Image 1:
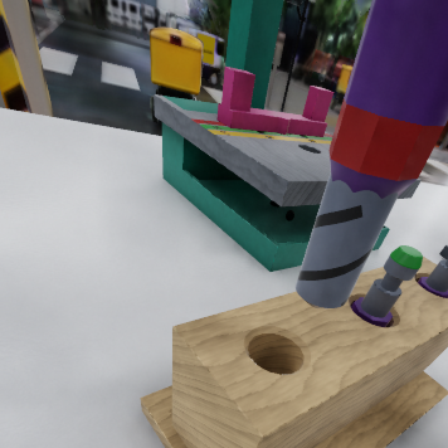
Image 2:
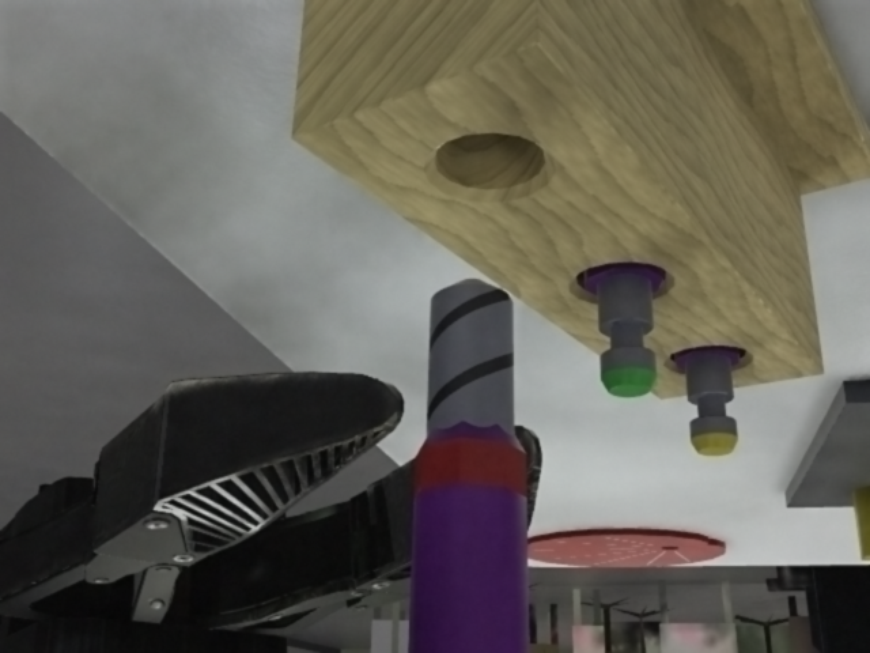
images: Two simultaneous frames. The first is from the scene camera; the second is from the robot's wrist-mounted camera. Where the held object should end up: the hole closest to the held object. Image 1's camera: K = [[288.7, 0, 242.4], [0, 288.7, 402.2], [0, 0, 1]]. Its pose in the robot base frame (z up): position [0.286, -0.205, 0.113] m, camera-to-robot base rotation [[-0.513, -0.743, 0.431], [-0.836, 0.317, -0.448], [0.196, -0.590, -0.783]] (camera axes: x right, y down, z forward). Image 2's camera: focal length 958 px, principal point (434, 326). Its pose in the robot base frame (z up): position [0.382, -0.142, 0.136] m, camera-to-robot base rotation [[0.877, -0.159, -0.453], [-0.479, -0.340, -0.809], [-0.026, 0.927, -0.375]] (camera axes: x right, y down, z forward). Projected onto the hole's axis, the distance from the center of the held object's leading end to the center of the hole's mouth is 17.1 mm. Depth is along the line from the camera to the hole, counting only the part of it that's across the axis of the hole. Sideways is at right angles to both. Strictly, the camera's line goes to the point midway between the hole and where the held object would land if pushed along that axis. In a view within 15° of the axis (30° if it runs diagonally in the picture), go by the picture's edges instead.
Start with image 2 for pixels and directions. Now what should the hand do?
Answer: Swing the held object's tail end 3° away from the camera, pivoting on its leading end. Move the held object 2 mm right and 4 mm towards the camera. Then push it straight in.
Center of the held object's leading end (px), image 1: (316, 303)
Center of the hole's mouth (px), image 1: (277, 348)
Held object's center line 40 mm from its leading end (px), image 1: (428, 20)
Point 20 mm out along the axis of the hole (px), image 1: (303, 283)
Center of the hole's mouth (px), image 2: (489, 169)
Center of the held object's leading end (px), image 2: (472, 284)
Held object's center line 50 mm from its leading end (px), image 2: (468, 641)
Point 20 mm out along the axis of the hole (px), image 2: (488, 292)
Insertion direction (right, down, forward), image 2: [0.03, -0.93, 0.37]
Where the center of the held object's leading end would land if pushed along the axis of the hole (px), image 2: (473, 183)
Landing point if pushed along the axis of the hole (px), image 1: (292, 356)
